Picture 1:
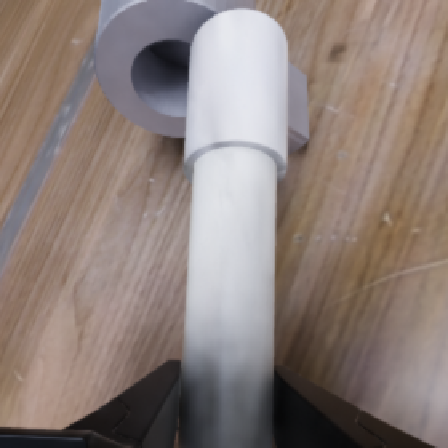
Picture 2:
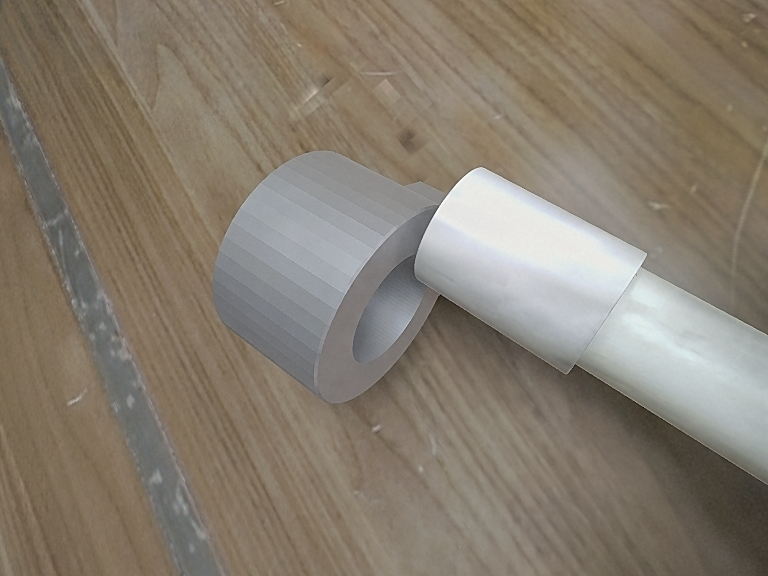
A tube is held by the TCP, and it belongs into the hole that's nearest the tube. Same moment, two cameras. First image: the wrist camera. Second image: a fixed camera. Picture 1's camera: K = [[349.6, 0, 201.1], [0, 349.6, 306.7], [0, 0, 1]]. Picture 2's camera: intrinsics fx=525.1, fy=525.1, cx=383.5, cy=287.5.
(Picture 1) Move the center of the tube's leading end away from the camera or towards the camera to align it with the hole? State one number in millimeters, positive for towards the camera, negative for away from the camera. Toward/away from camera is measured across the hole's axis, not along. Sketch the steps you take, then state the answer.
Picture 1: leading end at [238, 56], hole at [175, 82]
Picture 2: leading end at [451, 225], hole at [393, 309]
Let g be the gap along the axis, d the offset away from picture 1's camera, and s the offset to the right in picture 1
s ≈ 22.8 mm
In picture 1 it looks -10.3 mm out along the axis: 0.69 g + 0.72 d - 0.07 s = -10.3
In picture 2 it looks 1.2 mm out along the axis: 0.93 g + 0.33 d + 0.13 s = 1.2
Solving: g = 3.6 mm, d = -15.6 mm
Answer: -15.6

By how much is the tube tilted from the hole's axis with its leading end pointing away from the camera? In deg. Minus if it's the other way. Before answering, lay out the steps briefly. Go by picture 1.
Leading end at [238, 56]
50 mm back along its center line: [233, 189]
If it were straight, that would be at [236, 183]
The difference has a component of 6.4 px away from the camera
At about 1.82 px/mm, that's 6.4 / 1.82 = 3.5 mm
Its back end leans asin(3.5 / 50) = 4° that way, so its leading end points towards the camera
Answer: -4

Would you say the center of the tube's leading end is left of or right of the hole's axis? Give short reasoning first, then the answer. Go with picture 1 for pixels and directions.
Leading end at [238, 56], hole at [175, 82]
Gap along the axis ≈ 3.8 mm
Pushed straight in, it lands at [238, 48]
Its miss has a component of 61.0 px right
Scale that way ≈ 2.68 px/mm
Offset = 61.0 / 2.68 = 22.8 mm
Answer: Right
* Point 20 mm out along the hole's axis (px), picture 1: [172, 125]
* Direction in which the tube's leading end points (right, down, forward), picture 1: [0.05, -0.98, 0.17]
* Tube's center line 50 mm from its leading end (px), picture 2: [629, 329]
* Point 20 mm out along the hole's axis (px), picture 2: [453, 347]
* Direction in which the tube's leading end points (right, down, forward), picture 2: [-0.78, -0.52, 0.33]
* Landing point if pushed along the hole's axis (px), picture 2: [439, 219]
